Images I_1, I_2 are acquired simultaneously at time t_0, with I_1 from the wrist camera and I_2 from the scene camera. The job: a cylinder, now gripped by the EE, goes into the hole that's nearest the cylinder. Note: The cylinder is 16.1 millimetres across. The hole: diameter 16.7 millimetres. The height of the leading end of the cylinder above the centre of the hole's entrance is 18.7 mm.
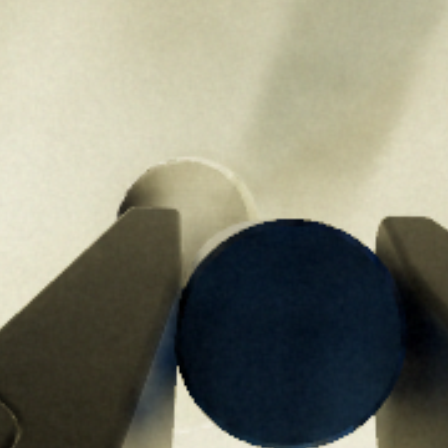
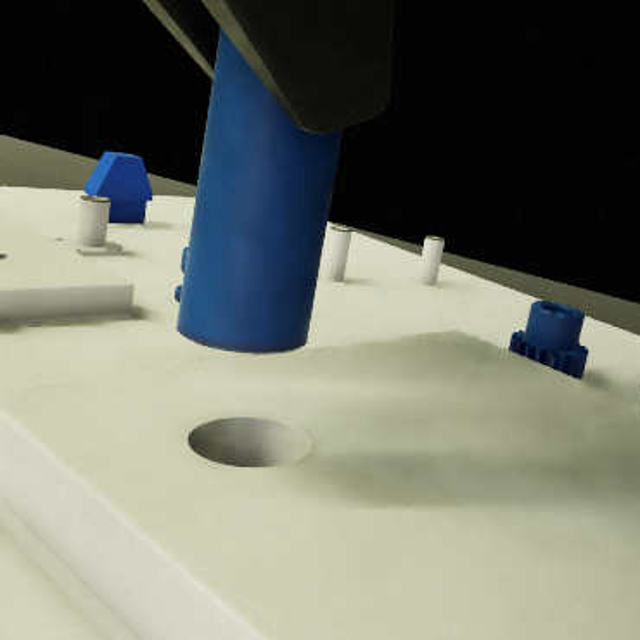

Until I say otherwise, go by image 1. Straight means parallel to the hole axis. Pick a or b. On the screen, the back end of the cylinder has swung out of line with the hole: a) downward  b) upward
b

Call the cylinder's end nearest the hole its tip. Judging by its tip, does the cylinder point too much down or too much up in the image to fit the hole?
down

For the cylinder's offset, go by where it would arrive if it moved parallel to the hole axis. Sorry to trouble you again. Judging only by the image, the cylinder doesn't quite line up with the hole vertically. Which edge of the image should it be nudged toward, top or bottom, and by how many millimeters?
Top, 6.3 mm

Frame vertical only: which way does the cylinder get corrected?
Toward the top

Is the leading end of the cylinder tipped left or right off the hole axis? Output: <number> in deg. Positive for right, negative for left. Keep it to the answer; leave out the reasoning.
3

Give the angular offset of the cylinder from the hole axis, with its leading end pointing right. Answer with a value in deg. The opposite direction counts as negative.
3
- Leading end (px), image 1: (260, 297)
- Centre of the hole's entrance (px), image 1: (187, 230)
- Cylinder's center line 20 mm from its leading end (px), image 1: (270, 309)
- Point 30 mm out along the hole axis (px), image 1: (201, 242)
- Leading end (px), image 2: (243, 337)
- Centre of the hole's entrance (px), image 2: (251, 440)
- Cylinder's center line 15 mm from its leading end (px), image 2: (260, 226)
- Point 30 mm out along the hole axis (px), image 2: (281, 244)
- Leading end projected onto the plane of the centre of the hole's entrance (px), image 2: (224, 466)
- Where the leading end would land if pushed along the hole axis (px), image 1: (245, 283)
